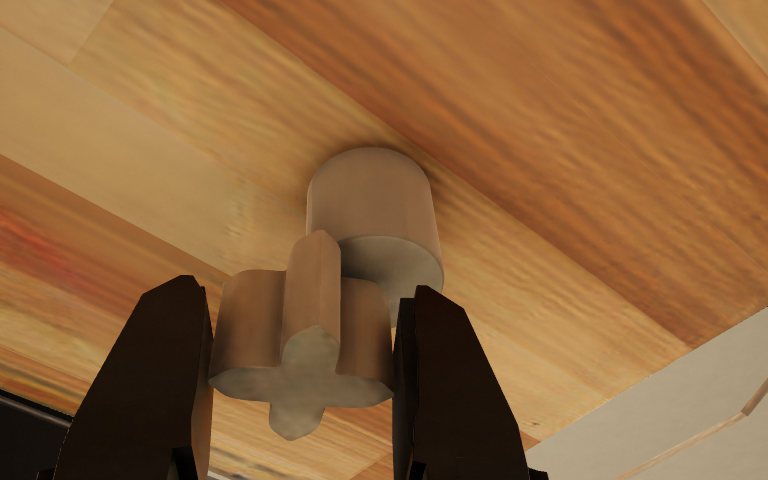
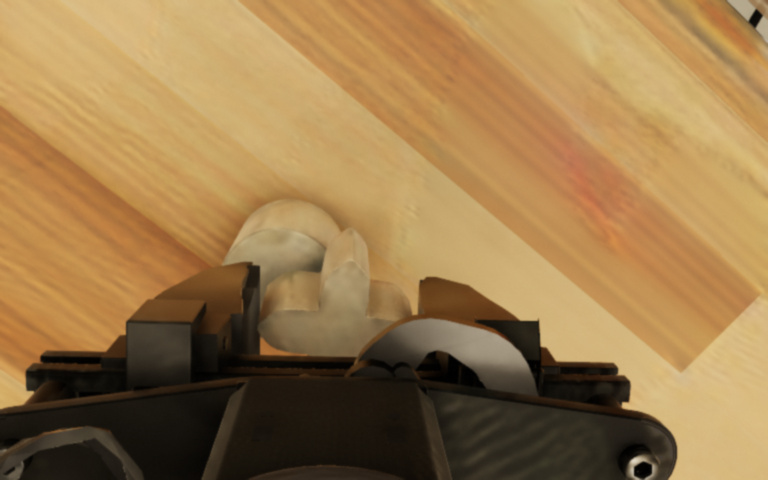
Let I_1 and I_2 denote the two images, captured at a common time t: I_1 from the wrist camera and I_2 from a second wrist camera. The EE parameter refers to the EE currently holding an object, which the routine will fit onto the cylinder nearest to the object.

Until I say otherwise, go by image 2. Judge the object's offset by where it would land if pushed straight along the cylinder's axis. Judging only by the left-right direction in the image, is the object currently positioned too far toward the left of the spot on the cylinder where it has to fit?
No
